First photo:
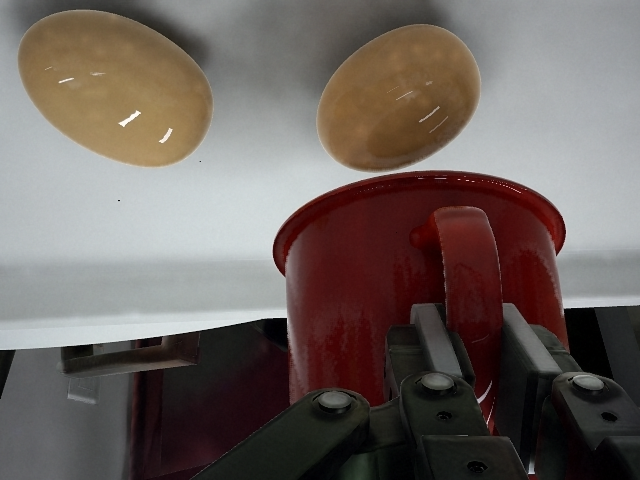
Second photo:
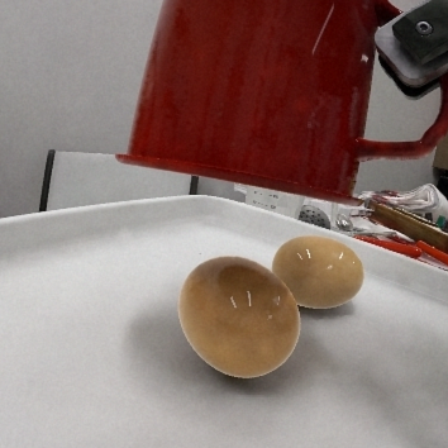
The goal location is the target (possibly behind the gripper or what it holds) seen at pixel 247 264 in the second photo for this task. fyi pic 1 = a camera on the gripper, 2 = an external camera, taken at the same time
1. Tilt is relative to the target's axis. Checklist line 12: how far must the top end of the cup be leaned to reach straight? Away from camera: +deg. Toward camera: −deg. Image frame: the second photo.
-3°

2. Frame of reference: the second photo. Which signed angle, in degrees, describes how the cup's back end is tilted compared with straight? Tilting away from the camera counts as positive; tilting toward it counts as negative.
+3°

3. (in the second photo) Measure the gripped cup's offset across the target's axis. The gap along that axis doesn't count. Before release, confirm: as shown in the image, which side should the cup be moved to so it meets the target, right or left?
Right

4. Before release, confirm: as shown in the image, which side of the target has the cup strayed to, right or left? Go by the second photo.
Left

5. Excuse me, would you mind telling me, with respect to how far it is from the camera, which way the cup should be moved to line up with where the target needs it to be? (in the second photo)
Nearer the camera

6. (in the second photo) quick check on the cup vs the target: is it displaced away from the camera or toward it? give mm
away from the camera, 5 mm

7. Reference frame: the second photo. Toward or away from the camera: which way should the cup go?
Toward the camera
